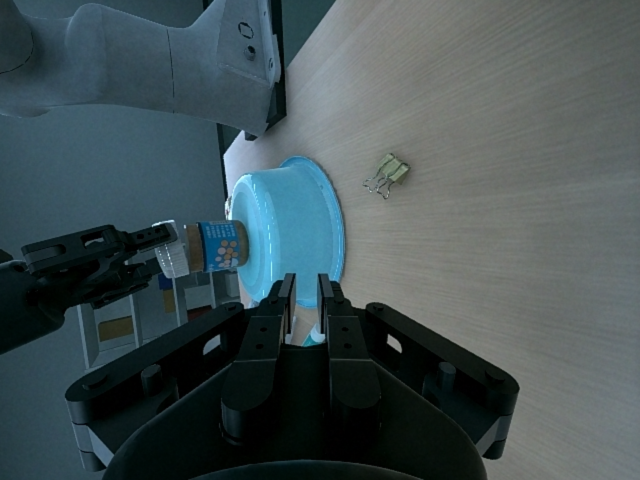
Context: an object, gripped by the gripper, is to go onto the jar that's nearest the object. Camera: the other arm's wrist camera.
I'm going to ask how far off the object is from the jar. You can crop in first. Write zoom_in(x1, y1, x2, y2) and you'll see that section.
zoom_in(140, 210, 240, 310)
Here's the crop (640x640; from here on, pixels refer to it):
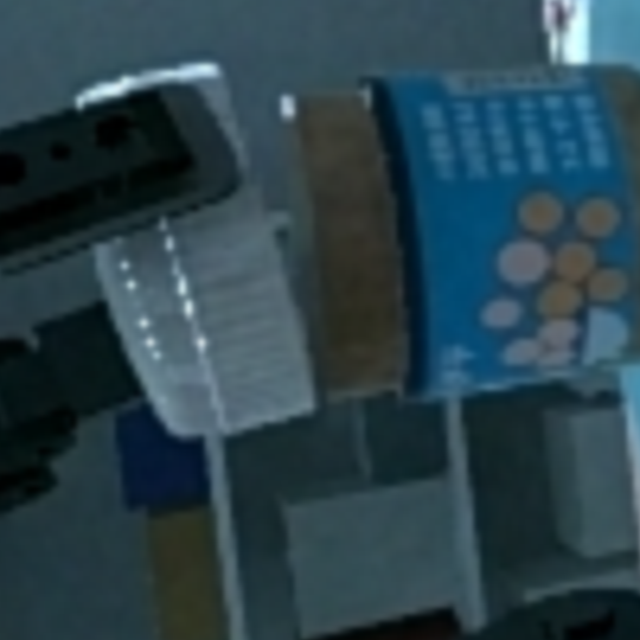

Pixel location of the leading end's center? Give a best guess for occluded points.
[266, 238]

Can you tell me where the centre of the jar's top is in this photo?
[304, 248]

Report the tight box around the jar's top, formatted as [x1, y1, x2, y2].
[283, 93, 326, 400]

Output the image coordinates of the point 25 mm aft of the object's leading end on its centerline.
[116, 271]

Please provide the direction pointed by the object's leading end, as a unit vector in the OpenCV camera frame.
[0.81, -0.24, 0.54]

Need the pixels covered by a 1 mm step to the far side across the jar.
0.4

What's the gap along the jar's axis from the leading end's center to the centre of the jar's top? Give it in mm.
6.5 mm

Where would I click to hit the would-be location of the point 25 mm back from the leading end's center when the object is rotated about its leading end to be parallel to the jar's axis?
[112, 254]

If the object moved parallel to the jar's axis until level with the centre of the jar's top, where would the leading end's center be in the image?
[304, 234]

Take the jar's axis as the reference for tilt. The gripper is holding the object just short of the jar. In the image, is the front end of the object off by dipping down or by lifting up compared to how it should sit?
up
